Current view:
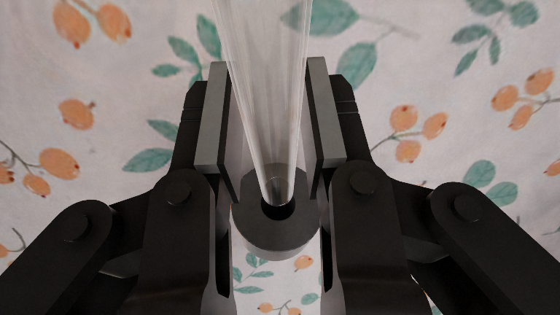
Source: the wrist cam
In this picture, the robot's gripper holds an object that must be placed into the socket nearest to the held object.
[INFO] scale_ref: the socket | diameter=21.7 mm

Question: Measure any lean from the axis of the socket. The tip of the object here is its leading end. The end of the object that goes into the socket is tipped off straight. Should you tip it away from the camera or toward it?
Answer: toward
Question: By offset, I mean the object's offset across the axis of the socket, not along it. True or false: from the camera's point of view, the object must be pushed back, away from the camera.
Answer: False
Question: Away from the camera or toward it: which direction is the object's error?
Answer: Away from the camera.
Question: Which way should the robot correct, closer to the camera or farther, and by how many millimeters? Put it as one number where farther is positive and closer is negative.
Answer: -7.2 mm
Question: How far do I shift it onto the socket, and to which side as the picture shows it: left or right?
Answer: 1.6 mm to the right
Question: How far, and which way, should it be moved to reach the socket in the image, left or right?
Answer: 1.6 mm right
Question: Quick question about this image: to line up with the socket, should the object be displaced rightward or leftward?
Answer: It should be displaced rightward.
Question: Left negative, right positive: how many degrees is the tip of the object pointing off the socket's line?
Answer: 3.9°
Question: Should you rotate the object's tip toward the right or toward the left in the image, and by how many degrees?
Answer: Toward the left, 3.9°
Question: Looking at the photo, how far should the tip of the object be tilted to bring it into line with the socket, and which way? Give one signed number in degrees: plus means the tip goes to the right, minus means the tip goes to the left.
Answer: -3.9°
